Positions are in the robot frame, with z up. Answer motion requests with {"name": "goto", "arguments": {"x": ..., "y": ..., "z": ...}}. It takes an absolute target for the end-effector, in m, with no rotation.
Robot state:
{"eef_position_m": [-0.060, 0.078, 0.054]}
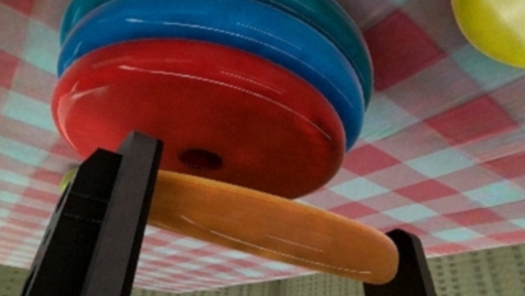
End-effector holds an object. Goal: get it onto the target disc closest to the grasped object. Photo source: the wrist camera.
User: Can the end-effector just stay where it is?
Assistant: {"name": "goto", "arguments": {"x": -0.060, "y": 0.078, "z": 0.054}}
